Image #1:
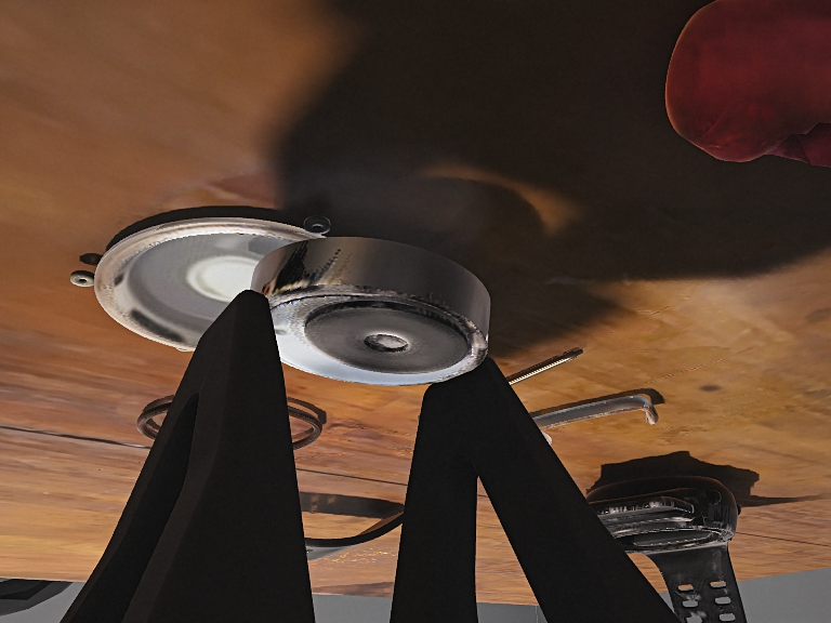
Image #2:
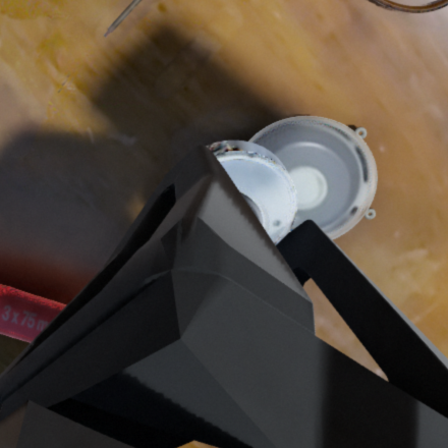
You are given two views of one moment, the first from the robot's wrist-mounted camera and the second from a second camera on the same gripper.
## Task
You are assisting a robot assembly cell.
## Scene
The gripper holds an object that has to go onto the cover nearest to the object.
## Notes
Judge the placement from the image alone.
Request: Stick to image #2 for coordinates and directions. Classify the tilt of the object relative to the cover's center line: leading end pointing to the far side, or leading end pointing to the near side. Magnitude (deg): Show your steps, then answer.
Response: If it were straight, the object would be seen about 26° from end-on
It's seen about 29° from end-on
Its tail end leans 29 - 26 = 3° to the far side, so its leading end points to the near side
Answer: 3 degrees to the near side
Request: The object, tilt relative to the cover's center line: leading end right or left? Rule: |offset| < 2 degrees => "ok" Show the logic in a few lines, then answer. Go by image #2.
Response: Leading end at [230, 198]
10 mm back along its center line: [235, 216]
If it were straight, that would be at [230, 215]
The difference has a component of 4.6 px right
At about 3.83 px/mm, that's 4.6 / 3.83 = 1.2 mm
Its tail end leans asin(1.2 / 10) = 7° that way, so its leading end points left
Answer: Left
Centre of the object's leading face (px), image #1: [371, 297]
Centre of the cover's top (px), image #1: [237, 287]
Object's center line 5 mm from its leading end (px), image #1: [367, 328]
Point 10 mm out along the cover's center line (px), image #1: [234, 349]
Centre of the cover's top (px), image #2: [302, 191]
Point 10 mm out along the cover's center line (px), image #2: [307, 206]
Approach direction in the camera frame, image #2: [-0.03, -0.48, 0.87]
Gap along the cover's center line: 3.9 mm
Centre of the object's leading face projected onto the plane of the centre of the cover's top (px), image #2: [229, 192]
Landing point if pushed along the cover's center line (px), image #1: [371, 273]
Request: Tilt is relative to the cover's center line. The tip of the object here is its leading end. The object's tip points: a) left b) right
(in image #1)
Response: b
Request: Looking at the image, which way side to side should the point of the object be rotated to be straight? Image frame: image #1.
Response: Left
